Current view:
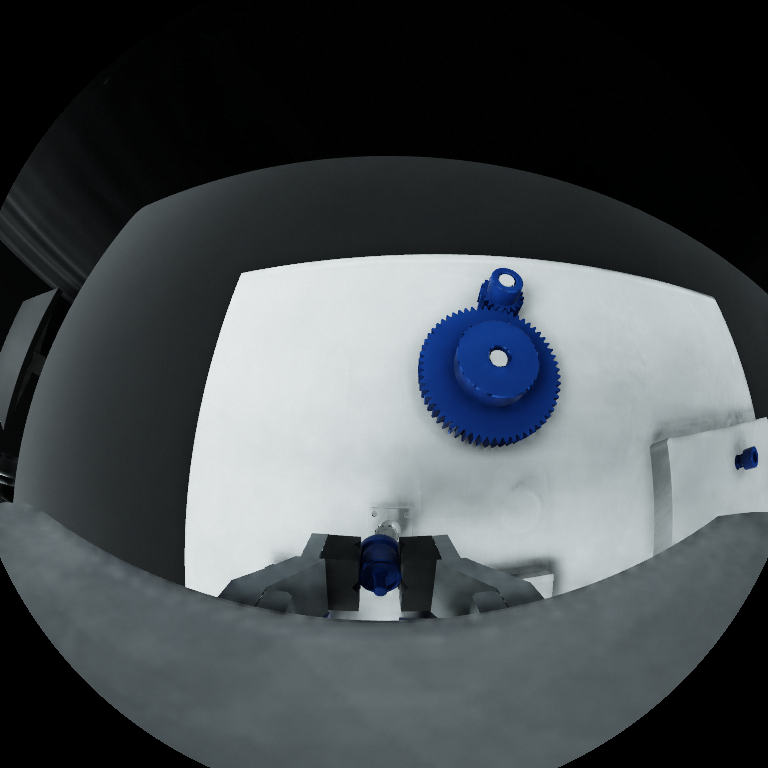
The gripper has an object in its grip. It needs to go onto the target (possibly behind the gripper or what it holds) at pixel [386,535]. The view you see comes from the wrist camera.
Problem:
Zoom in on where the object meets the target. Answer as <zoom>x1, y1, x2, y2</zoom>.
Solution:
<zoom>330, 490, 440, 600</zoom>
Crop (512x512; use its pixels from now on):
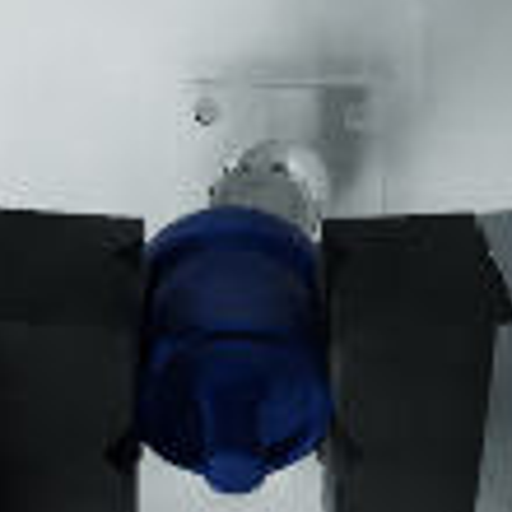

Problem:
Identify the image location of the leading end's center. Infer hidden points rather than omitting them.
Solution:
(230, 286)

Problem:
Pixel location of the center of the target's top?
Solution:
(262, 210)

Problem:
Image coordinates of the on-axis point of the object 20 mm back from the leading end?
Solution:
(234, 459)

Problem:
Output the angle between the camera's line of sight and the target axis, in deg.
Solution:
10 degrees

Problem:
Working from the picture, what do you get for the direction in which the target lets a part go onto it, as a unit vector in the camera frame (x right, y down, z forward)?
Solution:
[0.10, 0.37, 0.92]

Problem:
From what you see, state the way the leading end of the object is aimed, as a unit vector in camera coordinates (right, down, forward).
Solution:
[-0.02, 0.03, 1.00]

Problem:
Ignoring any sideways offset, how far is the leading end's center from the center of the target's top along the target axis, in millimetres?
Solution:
Hard to tell when looking along the axis: probably 0 to 8 mm. A side view would help.

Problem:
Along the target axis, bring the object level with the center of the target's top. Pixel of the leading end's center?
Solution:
(238, 274)

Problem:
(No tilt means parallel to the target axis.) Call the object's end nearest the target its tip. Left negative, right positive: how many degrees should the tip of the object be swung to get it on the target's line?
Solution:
7°

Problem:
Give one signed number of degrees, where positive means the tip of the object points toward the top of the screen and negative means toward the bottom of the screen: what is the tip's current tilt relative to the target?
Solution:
20

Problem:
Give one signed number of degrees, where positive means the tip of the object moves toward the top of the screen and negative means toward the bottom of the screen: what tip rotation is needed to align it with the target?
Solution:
-20

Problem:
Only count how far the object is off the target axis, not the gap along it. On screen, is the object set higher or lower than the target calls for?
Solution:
lower

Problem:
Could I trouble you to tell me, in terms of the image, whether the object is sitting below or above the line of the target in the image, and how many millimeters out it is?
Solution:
Below, 5 mm
